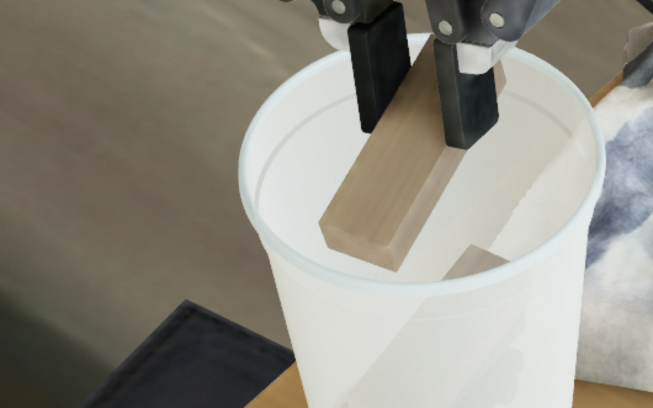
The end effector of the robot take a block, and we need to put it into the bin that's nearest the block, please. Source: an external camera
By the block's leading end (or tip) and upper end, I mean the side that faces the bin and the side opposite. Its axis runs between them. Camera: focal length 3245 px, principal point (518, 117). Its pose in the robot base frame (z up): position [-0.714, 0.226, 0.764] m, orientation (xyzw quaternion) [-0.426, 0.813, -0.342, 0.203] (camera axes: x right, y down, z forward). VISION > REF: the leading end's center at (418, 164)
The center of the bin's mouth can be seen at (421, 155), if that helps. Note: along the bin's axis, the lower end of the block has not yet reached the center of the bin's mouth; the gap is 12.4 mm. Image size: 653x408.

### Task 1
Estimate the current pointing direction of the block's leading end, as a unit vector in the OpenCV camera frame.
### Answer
[0.15, 0.56, 0.82]
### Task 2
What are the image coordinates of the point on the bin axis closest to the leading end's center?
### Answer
(419, 126)
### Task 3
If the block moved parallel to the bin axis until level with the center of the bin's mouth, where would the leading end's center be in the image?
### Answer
(420, 193)
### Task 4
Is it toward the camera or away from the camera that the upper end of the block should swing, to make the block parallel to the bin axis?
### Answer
away
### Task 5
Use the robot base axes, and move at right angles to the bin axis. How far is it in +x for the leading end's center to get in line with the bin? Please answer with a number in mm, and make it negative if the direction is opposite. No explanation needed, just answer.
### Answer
14.1
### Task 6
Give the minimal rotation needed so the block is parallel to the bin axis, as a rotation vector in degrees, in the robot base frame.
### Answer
[12, 7, 0]
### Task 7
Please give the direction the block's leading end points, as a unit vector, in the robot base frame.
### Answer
[0.11, -0.21, -0.97]
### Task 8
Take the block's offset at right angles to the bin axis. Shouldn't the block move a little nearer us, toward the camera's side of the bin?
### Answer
No
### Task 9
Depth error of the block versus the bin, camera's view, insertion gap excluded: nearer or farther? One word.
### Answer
nearer
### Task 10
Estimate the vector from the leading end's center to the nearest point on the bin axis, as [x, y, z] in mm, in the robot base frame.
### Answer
[14.1, -9.2, 0.0]
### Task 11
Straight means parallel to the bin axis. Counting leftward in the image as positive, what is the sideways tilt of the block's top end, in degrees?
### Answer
7°
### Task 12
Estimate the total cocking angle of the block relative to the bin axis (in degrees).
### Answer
14
